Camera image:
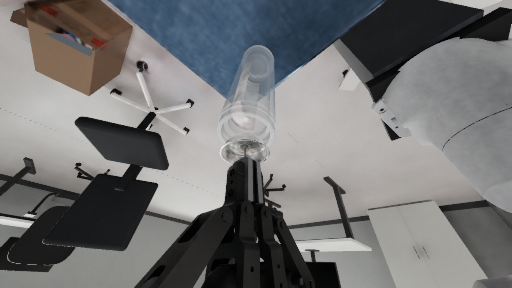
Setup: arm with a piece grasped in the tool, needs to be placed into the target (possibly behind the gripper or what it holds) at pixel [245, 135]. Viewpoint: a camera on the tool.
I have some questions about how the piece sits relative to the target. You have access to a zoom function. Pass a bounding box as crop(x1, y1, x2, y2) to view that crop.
crop(200, 80, 300, 180)
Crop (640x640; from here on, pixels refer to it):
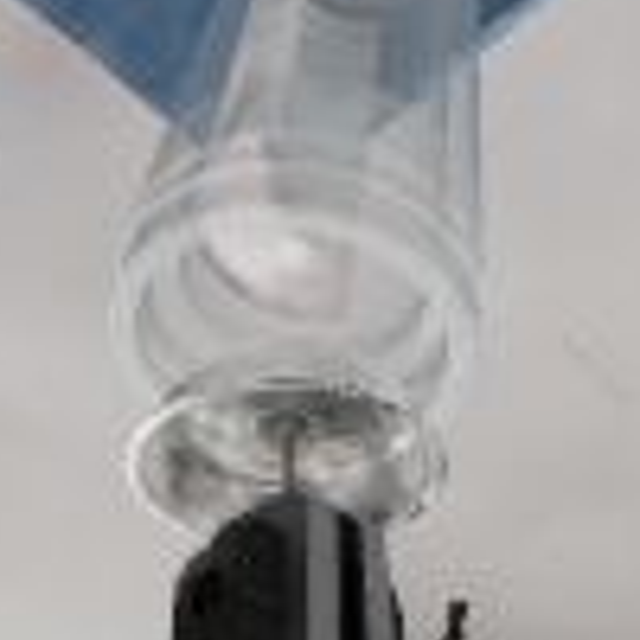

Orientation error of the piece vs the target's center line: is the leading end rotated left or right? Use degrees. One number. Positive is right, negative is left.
-6.5

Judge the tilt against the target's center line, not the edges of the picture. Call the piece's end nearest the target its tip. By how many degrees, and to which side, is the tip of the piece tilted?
6.5° to the left

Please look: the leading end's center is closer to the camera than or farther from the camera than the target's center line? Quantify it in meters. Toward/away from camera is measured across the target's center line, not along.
closer, 0.0033 m

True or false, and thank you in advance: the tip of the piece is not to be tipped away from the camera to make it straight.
False

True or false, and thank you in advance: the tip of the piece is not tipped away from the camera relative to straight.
True

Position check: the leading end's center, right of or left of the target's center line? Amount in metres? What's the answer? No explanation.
right, 0.0005 m

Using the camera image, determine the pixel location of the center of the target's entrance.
(291, 356)

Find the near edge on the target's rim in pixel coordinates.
(309, 233)

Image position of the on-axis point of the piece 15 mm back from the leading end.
(288, 479)

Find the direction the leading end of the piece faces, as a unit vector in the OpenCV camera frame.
[-0.04, -0.81, 0.58]

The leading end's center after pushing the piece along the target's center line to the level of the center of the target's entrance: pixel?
(296, 343)

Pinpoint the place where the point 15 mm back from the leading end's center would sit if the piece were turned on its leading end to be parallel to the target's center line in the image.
(277, 474)

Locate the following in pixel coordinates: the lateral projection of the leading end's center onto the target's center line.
(283, 410)
